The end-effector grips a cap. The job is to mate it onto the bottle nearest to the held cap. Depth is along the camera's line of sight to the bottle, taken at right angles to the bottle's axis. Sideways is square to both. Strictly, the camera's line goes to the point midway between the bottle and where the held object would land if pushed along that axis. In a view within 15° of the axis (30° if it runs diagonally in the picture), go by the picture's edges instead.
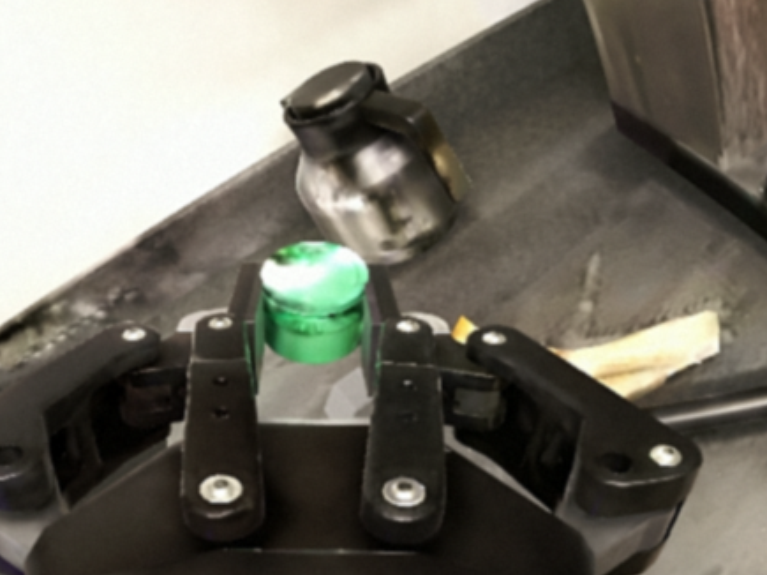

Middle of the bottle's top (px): (359, 397)
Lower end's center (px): (313, 326)
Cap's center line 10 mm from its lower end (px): (313, 300)
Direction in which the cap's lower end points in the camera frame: [0.01, 0.82, 0.57]
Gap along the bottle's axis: 30.8 mm
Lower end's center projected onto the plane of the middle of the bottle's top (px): (357, 387)
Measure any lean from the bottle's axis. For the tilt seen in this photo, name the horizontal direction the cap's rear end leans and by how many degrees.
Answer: Right, 25°
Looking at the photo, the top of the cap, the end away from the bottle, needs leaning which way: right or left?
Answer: left
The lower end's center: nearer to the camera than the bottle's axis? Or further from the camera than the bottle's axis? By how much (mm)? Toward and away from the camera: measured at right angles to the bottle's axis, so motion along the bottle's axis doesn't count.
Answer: 4.4 mm further
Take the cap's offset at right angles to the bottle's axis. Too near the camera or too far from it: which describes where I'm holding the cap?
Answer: Too far from it.
